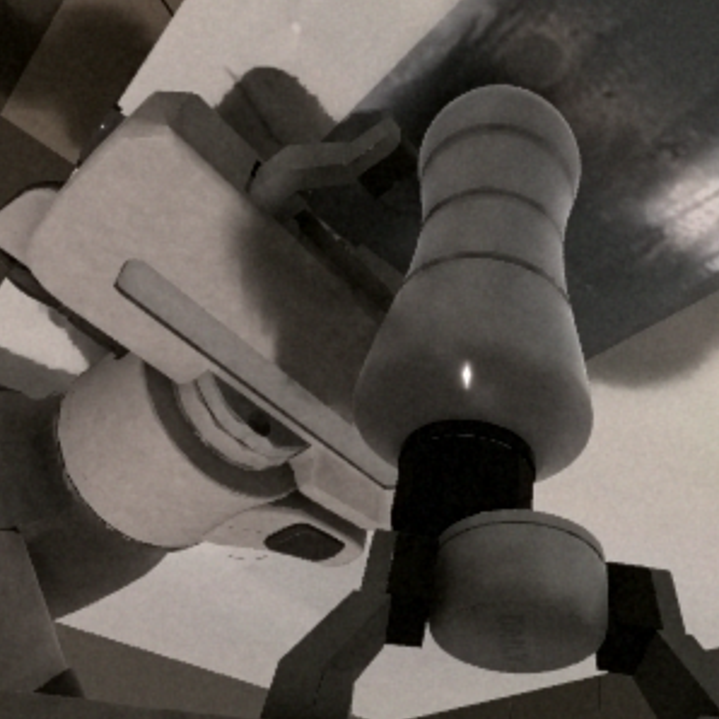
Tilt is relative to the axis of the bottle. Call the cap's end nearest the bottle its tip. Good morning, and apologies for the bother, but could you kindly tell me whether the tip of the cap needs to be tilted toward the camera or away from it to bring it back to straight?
Toward
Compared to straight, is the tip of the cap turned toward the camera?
No
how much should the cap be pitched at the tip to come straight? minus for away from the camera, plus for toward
+5°
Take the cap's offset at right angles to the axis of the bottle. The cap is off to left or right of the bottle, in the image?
Right
